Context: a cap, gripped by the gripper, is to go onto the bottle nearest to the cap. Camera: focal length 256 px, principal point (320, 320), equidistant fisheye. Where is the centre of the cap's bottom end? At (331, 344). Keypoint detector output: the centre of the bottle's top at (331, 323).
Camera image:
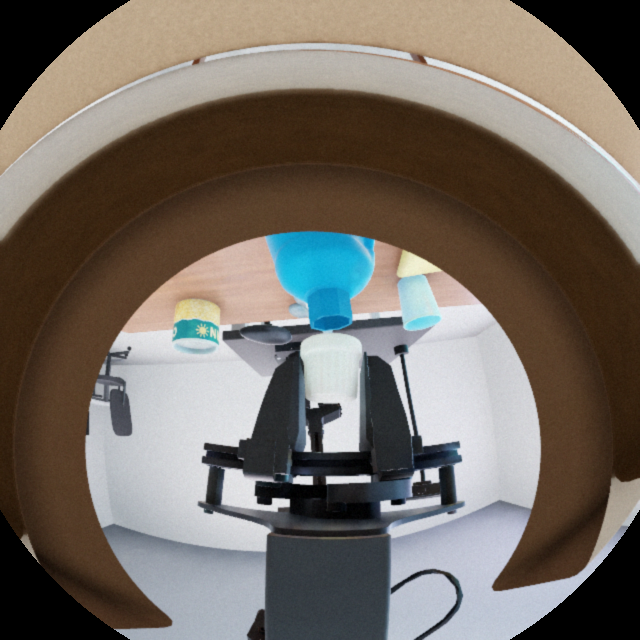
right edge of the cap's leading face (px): (361, 343)
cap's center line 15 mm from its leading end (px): (331, 378)
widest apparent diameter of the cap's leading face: 61 px
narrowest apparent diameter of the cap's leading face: 23 px
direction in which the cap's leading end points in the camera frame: [0.01, -0.89, 0.46]
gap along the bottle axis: 1.09 cm
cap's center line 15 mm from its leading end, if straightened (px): (335, 379)
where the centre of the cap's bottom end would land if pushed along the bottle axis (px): (328, 321)

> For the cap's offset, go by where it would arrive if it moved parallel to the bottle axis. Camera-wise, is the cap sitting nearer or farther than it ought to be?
nearer

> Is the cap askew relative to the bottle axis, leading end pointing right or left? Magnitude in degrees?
6 deg right

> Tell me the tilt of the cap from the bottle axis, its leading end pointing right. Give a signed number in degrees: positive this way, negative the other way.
6

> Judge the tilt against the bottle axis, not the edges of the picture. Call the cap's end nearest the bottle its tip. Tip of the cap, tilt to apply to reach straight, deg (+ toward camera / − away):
6°

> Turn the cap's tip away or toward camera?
toward
